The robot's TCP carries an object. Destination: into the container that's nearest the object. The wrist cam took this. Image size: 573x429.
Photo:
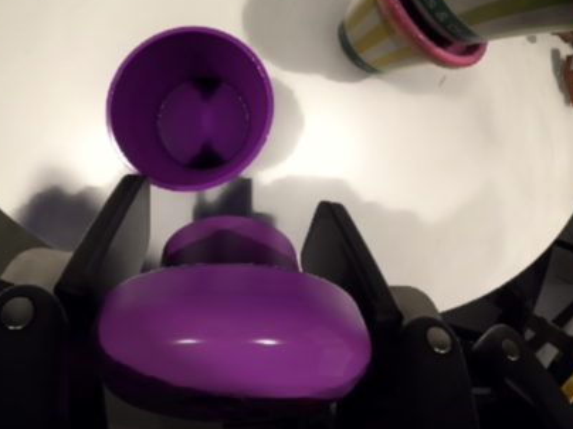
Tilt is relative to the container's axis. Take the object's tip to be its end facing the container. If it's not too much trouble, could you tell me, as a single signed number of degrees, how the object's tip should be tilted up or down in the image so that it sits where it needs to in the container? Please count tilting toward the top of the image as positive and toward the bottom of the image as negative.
-26°
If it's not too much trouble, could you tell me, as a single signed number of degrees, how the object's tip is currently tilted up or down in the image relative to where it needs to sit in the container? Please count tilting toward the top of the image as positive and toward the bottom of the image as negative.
+26°
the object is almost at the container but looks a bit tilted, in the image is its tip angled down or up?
its tip is angled up.
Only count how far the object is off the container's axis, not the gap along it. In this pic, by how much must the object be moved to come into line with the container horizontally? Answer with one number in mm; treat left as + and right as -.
+9.7 mm
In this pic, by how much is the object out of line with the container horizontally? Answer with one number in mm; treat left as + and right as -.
-9.7 mm
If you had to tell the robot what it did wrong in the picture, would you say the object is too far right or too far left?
I'd say it's too far right.
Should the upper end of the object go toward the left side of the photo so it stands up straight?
No
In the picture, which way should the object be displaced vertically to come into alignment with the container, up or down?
Up
